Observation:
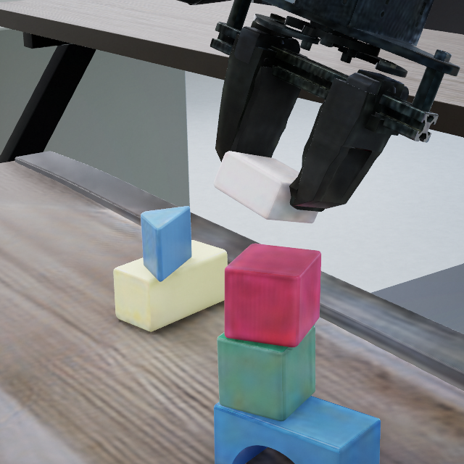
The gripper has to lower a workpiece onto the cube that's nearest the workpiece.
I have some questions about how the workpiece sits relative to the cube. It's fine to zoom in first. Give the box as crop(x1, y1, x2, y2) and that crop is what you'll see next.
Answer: crop(150, 160, 360, 370)
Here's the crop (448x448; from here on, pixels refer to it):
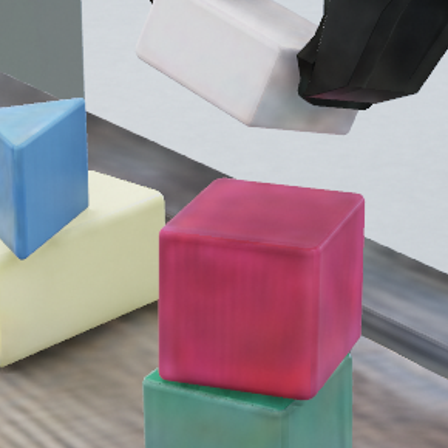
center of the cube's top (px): (263, 209)
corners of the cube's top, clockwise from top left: (155, 229), (215, 173), (366, 190), (315, 249)
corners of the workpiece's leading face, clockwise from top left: (129, 54), (232, 67), (349, 138), (249, 129)
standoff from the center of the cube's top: 0.0204 m
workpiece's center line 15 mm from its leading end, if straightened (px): (239, 15)
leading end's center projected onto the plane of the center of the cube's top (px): (241, 204)
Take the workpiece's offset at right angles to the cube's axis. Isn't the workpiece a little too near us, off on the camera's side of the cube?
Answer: No
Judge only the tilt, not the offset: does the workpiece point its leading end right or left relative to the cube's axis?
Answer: left
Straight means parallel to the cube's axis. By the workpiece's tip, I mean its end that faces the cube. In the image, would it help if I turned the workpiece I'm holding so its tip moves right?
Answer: Yes
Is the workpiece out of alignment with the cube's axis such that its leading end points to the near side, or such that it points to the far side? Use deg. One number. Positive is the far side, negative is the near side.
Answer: -4
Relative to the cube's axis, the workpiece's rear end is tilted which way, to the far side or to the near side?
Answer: far side
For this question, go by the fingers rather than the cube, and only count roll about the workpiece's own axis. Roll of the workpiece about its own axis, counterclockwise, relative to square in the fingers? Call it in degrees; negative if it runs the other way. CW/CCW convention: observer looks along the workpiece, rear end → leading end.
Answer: -1
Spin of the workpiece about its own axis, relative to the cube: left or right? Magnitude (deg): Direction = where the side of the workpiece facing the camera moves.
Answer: left, 23°
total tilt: 23°
